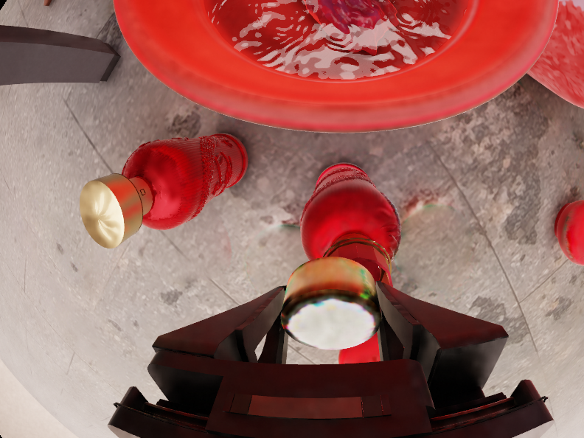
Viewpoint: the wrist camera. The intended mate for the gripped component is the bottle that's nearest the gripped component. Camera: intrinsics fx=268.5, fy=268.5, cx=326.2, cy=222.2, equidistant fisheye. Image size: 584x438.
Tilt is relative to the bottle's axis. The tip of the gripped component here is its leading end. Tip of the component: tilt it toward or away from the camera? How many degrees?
Away, 10.1°
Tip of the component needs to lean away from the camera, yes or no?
Yes
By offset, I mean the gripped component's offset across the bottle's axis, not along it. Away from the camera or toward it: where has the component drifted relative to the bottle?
Toward it
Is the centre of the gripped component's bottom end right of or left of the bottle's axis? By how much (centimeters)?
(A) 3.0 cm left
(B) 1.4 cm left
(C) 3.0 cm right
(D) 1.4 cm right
B
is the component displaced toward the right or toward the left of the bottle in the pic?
toward the left
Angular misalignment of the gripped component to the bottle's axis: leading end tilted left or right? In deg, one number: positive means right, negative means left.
-0.2
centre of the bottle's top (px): (357, 288)
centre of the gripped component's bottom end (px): (331, 290)
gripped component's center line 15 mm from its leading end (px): (331, 312)
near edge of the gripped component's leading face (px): (327, 255)
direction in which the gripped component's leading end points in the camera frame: [0.00, -0.52, 0.85]
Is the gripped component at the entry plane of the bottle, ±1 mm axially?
no
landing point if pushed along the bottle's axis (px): (331, 278)
